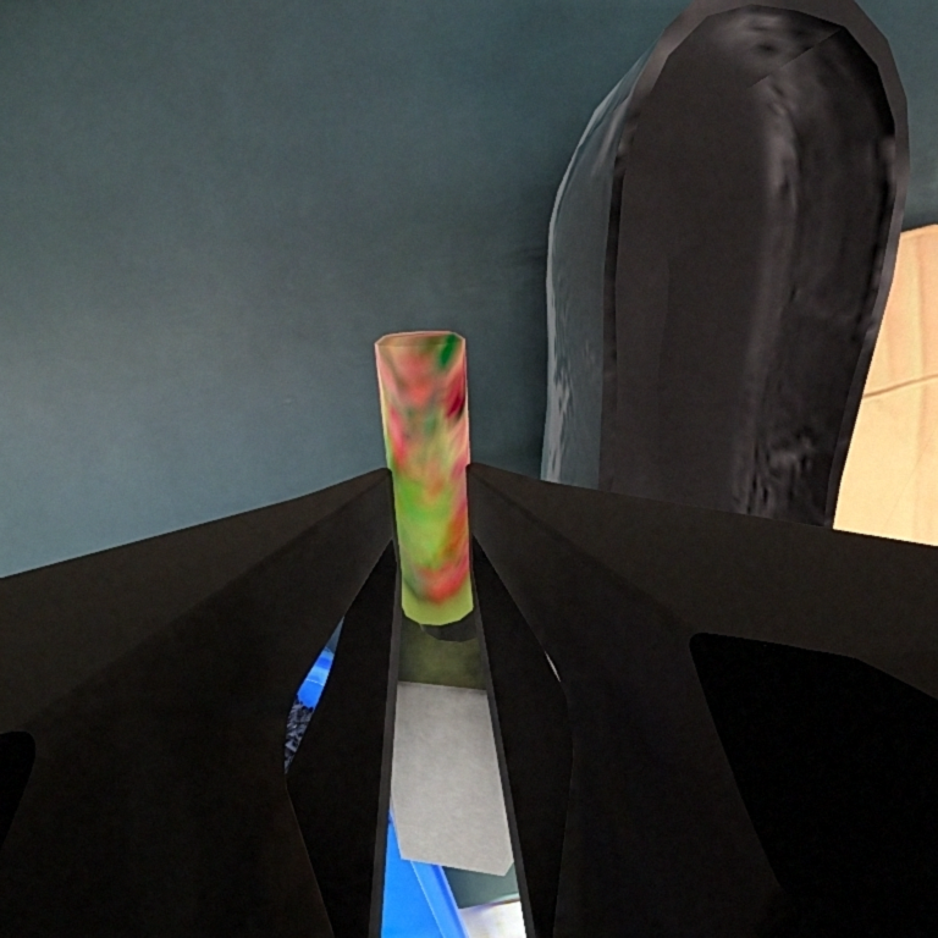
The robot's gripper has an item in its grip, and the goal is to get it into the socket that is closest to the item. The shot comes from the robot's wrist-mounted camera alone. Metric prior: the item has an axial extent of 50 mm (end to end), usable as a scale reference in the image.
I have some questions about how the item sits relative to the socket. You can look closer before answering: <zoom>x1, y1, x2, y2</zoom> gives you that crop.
<zoom>220, 360, 640, 780</zoom>
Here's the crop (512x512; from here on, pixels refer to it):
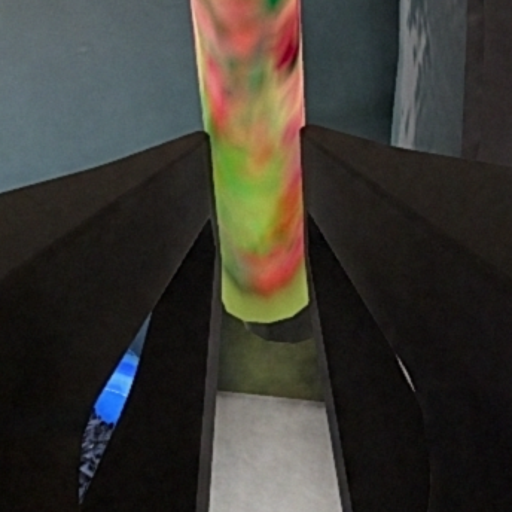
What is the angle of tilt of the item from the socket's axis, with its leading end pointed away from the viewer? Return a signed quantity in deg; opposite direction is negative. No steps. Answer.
-3
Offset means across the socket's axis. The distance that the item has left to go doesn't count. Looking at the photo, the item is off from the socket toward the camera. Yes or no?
Yes
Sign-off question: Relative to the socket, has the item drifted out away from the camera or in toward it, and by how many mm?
In toward the camera, 2 mm
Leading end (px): (267, 299)
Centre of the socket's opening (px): (290, 306)
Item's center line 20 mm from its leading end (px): (258, 183)
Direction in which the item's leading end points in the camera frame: [0.04, 0.94, 0.35]
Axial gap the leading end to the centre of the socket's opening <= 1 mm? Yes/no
No
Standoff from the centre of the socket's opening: 3 mm
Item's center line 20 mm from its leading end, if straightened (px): (258, 186)
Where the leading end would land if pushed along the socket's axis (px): (268, 316)
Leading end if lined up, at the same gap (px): (289, 290)
